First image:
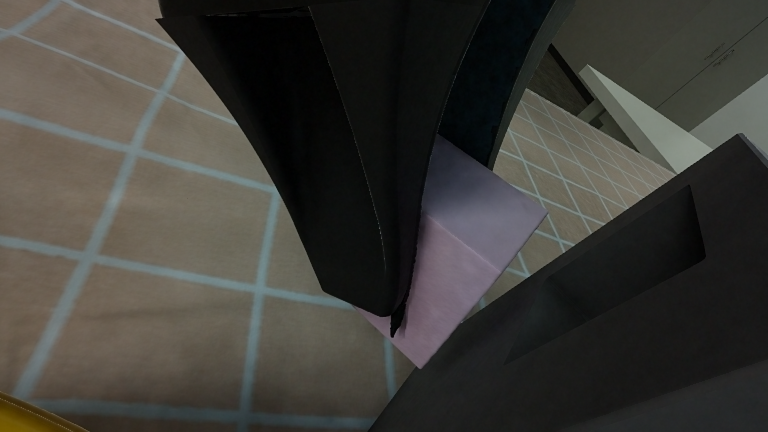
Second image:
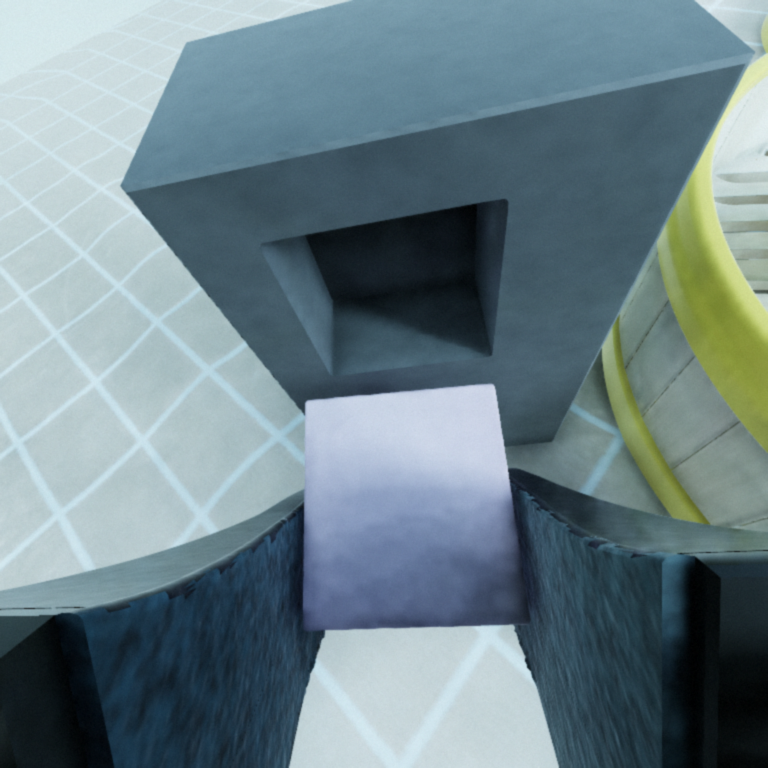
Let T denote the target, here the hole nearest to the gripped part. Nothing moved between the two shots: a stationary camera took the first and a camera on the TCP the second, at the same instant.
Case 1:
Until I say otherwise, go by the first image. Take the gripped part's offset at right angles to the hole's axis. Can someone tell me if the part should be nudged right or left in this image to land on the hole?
It should be nudged right.
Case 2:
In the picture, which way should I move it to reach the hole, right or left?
right
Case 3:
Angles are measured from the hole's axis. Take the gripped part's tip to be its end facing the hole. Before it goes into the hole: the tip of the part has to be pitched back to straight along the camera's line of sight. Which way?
Away from the lens
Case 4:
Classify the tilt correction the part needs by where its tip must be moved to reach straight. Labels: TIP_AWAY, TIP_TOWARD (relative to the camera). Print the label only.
TIP_AWAY
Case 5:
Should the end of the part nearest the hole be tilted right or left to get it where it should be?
left
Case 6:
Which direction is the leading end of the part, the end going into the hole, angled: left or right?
right
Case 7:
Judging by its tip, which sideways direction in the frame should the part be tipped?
Left
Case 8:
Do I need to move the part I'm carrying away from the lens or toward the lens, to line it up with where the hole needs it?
I need to move it toward the lens.
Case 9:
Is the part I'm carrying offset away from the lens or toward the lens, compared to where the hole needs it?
It's offset away from the lens.
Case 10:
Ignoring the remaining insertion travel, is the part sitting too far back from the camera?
Yes.
